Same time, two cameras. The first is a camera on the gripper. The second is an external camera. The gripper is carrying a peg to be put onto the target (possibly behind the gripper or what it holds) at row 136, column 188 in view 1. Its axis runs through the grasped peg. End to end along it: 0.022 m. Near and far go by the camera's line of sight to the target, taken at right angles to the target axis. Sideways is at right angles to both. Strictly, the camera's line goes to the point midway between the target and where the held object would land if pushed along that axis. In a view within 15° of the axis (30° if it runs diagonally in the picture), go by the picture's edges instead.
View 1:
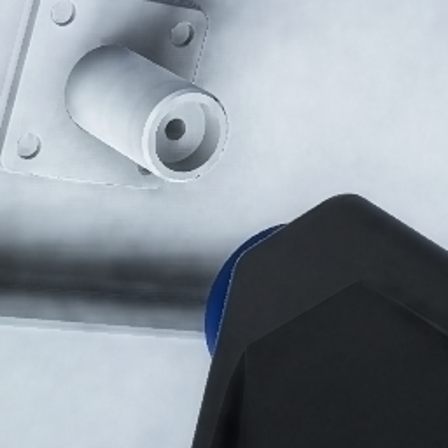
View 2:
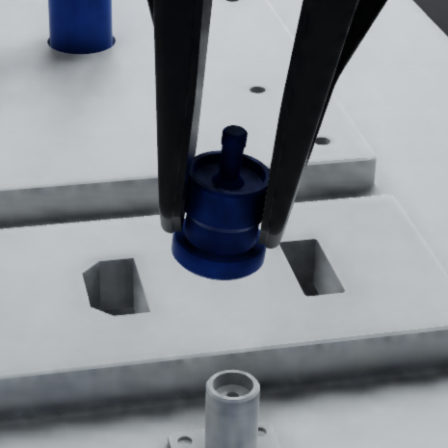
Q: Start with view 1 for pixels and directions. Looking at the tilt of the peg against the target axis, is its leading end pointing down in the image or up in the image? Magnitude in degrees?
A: Down, 2°
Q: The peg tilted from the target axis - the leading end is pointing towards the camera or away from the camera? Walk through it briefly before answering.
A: If it were straight, the peg would be seen about 39° from end-on
It's seen about 33° from end-on
Its back end leans 39 - 33 = 6° towards the camera, so its leading end points away from the camera
=> Away
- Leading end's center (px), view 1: [283, 309]
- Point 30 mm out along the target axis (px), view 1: [390, 255]
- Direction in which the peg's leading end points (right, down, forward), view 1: [-0.50, -0.18, 0.84]
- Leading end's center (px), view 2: [217, 254]
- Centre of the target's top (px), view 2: [233, 384]
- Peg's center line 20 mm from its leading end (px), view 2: [234, 140]
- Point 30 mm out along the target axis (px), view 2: [238, 213]
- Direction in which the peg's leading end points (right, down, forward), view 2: [-0.12, 0.83, 0.54]
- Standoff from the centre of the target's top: 18.3 mm
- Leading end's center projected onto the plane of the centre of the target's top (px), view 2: [215, 353]
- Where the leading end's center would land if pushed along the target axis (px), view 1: [171, 233]
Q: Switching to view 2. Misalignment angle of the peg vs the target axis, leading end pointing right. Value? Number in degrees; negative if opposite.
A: -6
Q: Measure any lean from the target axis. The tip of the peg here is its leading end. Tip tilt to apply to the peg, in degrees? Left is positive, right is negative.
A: -6°
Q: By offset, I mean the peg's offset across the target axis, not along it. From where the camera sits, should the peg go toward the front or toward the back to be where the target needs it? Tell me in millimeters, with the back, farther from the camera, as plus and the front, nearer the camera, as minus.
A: -8.1 mm
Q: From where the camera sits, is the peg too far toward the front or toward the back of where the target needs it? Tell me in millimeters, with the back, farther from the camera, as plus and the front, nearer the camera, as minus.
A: +8.1 mm
